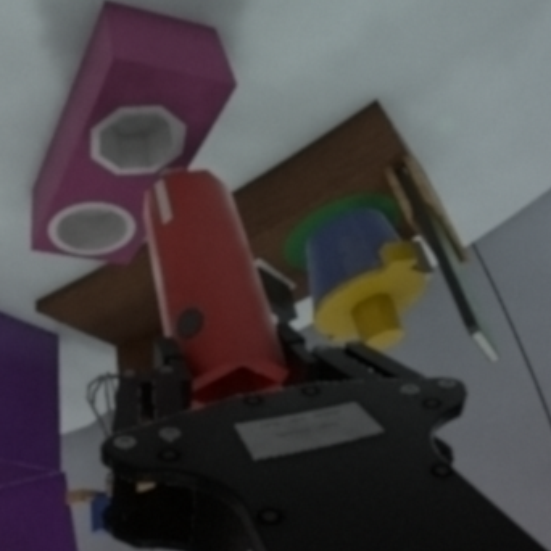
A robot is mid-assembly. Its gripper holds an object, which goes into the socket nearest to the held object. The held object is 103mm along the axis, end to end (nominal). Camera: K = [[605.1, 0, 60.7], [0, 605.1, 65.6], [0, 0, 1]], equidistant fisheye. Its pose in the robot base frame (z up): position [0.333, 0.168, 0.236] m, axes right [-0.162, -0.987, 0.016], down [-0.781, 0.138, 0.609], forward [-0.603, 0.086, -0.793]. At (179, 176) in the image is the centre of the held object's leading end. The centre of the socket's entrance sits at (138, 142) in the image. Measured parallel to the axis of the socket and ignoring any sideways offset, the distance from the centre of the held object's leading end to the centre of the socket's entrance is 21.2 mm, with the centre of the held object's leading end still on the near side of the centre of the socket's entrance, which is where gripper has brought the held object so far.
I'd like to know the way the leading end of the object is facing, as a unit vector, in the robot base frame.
[-0.11, 0.03, -0.99]
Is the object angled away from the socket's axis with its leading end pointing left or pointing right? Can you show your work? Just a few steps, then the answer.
Leading end at (179, 176)
50 mm back along its center line: (202, 265)
If it were straight, that would be at (198, 274)
The difference has a component of 5.2 px right
At about 2.69 px/mm, that's 5.2 / 2.69 = 1.9 mm
Its back end leans asin(1.9 / 50) = 2° that way, so its leading end points left
So: Left
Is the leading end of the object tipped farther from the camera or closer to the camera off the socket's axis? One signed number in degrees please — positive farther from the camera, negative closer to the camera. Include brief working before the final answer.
If it were straight, the object would be seen about 49° from end-on
It's seen about 43° from end-on
Its back end leans 49 - 43 = 6° closer to the camera, so its leading end points farther from the camera
So: 6
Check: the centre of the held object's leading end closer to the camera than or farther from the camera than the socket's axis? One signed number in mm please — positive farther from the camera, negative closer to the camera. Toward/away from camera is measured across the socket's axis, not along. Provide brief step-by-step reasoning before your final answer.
Leading end at (179, 176), socket at (138, 142)
Gap along the axis ≈ 21.2 mm
Pushed straight in, it lands at (171, 142)
Its miss has a component of 6.5 px farther from the camera
Scale that way ≈ 1.55 px/mm
Offset = 6.5 / 1.55 = 4.2 mm
So: 4.2
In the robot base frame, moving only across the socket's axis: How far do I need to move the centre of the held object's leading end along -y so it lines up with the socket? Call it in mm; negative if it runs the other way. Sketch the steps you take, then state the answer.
Move right ≈ -15.0 mm, along [0.07, -1.00, 0.00]
Move farther from the camera ≈ -4.2 mm, along [-1.00, -0.07, 0.00]
y: -15.0 × -1.0 + -4.2 × -0.07 = 15.3 mm
So: -15.3
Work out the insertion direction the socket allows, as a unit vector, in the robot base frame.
[0.00, 0.00, -1.00]
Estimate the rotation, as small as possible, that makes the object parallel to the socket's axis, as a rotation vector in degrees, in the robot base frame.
[-2, -6, 0]
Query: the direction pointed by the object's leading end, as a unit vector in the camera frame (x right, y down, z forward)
[-0.03, -0.52, 0.86]
